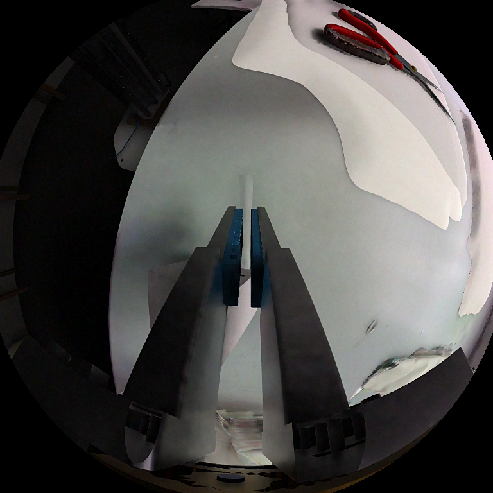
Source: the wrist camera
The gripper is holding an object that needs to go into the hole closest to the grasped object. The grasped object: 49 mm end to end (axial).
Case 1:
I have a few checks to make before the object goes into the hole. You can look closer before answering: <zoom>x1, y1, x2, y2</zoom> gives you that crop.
<zoom>190, 190, 290, 290</zoom>
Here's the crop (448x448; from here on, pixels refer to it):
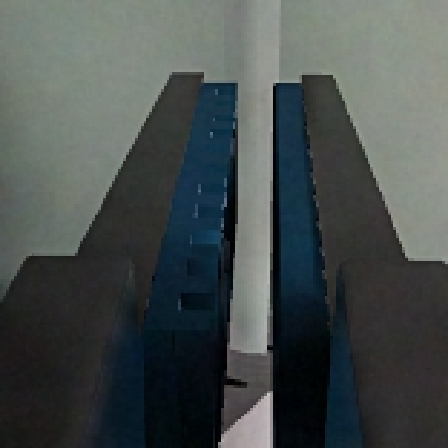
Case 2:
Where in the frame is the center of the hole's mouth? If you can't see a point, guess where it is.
(211, 378)
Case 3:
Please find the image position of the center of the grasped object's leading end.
(246, 351)
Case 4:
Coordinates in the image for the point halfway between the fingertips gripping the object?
(251, 146)
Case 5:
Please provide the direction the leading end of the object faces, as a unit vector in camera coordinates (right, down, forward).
[-0.01, 0.96, 0.28]
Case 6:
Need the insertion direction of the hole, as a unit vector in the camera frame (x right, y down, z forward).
[-0.15, 0.98, 0.13]
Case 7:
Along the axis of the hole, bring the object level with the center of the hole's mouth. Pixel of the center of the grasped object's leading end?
(241, 385)
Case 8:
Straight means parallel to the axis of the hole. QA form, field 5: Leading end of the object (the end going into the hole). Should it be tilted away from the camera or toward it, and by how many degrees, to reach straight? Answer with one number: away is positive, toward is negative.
-9°
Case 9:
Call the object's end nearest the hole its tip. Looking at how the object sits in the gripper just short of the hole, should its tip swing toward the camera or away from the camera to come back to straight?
Its tip should swing 9° toward the camera.
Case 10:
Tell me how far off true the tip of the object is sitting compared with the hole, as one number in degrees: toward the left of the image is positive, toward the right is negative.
-8°
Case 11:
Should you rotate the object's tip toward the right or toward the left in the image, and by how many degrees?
Toward the left, 8°
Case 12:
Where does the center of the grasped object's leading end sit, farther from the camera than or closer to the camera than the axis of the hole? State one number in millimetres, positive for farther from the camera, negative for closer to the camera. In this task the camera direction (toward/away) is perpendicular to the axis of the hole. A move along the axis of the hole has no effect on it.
-0.9
